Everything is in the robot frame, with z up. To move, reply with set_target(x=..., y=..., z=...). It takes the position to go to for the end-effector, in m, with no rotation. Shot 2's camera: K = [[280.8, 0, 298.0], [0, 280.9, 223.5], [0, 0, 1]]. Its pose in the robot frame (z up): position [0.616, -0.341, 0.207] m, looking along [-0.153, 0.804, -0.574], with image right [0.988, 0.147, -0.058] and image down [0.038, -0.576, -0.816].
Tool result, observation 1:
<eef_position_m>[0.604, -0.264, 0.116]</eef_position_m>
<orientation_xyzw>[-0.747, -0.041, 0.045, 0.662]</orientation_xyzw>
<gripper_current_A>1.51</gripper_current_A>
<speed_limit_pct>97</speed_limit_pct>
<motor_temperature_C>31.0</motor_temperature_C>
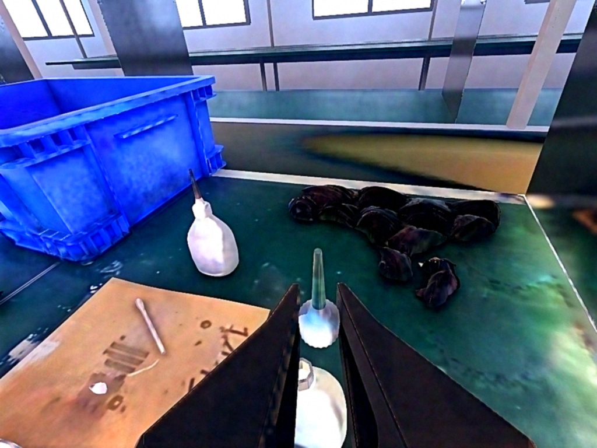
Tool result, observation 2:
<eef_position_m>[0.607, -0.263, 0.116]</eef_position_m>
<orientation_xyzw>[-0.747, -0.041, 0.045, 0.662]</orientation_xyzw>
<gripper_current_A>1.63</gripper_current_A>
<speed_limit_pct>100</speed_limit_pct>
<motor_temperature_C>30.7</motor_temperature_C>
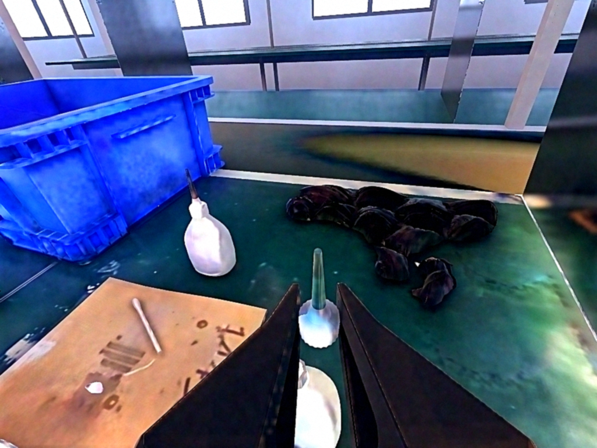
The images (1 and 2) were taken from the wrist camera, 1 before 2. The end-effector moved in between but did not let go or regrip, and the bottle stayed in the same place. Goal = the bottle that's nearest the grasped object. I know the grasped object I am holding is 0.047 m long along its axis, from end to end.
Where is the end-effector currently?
[0.607, -0.263, 0.116]
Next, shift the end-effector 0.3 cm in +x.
set_target(x=0.610, y=-0.263, z=0.116)
